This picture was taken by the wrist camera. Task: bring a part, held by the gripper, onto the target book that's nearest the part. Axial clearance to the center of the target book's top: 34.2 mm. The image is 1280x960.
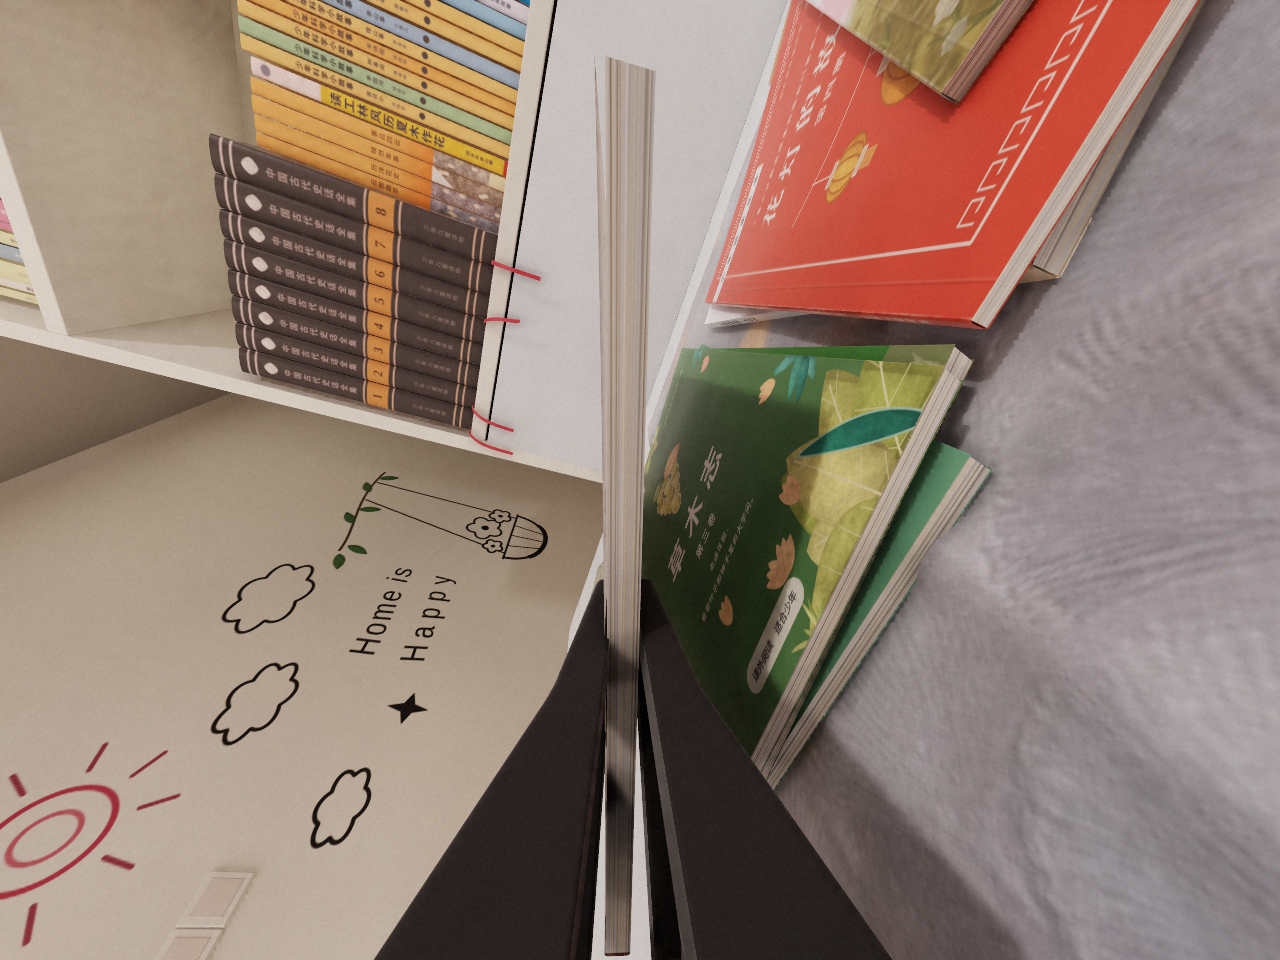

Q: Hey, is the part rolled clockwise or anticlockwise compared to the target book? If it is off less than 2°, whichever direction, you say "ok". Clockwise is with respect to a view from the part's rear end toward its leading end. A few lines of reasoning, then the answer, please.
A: Across its leading end, its midline runs from [624, 643] to [631, 281]
Matched to the target book, that would run from [624, 634] to [632, 277]
So it's rolled about 5° anticlockwise
Answer: anticlockwise
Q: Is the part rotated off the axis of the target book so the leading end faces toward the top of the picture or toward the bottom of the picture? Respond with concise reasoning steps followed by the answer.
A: Leading end at [627, 480]
10 mm back along its center line: [605, 480]
If it were straight, that would be at [606, 475]
The difference has a component of 5.0 px toward the bottom of the picture
At about 2.22 px/mm, that's 5.0 / 2.22 = 2.3 mm
Its rear end leans asin(2.3 / 10) = 13° that way, so its leading end points toward the top of the picture
Answer: up
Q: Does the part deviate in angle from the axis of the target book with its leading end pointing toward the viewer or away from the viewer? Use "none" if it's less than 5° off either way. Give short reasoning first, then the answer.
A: If it were straight, the part would be seen about 80° from end-on
It's seen about 89° from end-on
Its rear end leans 89 - 80 = 9° away from the viewer, so its leading end points toward the viewer
Answer: toward
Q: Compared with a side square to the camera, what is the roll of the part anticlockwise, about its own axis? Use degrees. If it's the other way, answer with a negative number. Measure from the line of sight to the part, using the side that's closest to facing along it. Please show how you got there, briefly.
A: Across its leading end, its midline runs from [624, 643] to [631, 281]
Square to the camera, that would run from [625, 665] to [630, 296]
So it's rolled about 13° clockwise
Answer: -13
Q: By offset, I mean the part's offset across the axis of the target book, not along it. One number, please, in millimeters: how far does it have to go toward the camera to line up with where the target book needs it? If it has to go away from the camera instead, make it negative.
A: -18.7 mm
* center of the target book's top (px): [679, 515]
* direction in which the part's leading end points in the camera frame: [1.00, 0.01, 0.05]
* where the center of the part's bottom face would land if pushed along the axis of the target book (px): [697, 497]
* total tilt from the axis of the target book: 16°
